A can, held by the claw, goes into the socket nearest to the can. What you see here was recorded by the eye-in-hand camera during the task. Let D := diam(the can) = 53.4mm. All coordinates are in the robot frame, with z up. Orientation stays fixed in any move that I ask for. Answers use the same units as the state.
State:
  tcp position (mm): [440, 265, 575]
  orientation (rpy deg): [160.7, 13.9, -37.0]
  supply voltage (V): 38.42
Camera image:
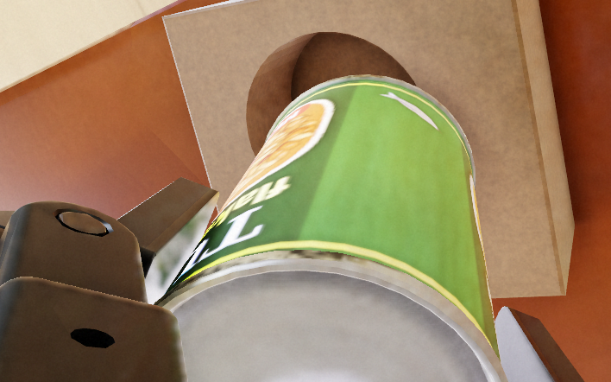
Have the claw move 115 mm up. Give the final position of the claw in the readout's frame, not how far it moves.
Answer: [440, 265, 690]
